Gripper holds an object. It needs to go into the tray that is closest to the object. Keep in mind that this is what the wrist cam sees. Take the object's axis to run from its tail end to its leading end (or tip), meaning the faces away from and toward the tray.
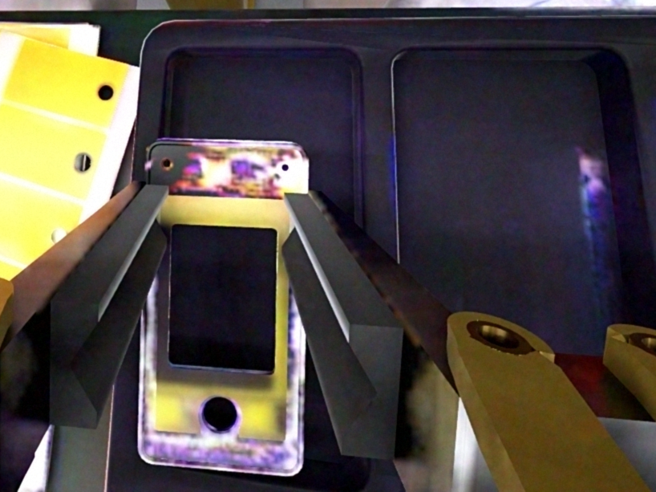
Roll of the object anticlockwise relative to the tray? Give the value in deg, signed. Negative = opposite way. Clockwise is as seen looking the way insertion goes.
+0.7

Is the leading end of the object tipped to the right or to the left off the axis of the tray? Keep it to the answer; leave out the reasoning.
Left

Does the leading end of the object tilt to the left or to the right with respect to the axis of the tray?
Left

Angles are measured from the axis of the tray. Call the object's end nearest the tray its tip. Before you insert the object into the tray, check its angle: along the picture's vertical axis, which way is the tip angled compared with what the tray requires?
Up

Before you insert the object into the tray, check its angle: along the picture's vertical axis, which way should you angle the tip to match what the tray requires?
Down

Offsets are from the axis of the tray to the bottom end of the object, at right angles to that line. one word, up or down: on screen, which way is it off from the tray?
down

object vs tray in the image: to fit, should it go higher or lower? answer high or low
high
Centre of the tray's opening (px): (254, 243)
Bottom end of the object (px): (222, 295)
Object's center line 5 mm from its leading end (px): (222, 303)

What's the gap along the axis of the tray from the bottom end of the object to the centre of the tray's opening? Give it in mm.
Hard to tell when looking along the axis: probably 7 to 23 mm. A side view would help.
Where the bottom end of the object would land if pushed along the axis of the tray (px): (225, 287)
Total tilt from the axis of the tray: 10.0°
